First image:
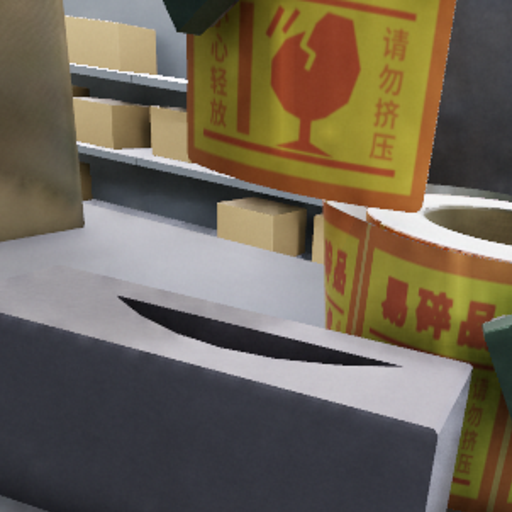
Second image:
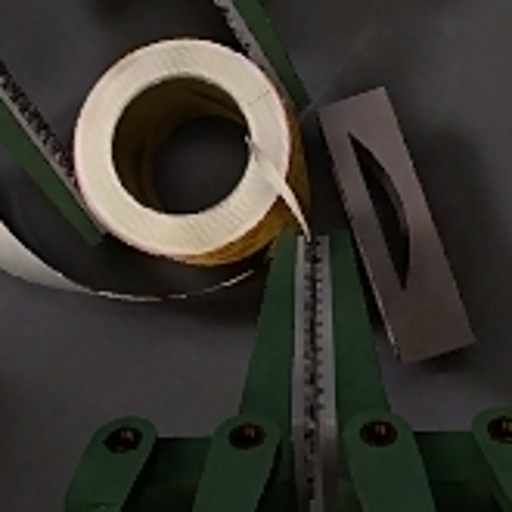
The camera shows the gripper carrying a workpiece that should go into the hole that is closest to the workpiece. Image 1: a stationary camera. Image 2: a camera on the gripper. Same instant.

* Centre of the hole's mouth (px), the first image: (237, 337)
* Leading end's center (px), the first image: (291, 188)
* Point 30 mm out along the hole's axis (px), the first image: (239, 143)
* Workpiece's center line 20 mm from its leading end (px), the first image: (298, 78)
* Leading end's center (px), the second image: (301, 254)
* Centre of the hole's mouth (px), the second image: (388, 206)
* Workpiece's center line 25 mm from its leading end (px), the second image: (297, 245)
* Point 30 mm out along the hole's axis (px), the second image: (393, 194)
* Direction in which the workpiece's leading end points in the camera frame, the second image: [0.08, 0.20, 0.98]
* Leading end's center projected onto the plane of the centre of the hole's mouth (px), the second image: (304, 257)
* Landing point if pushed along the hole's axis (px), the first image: (286, 282)
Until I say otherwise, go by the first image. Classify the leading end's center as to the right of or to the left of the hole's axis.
Right
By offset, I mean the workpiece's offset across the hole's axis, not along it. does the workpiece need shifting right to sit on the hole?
no
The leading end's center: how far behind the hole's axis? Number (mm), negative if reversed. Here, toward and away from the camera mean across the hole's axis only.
29
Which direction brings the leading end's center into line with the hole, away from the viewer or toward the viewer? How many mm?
Toward, 29 mm
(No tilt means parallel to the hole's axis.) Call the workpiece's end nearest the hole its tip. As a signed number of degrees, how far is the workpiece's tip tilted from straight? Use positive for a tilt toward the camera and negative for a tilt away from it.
-3°
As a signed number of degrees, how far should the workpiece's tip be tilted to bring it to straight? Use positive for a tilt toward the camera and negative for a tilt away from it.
+3°
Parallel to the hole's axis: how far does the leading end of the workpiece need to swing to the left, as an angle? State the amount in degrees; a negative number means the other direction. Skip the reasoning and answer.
-1
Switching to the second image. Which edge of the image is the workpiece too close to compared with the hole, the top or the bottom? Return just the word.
bottom
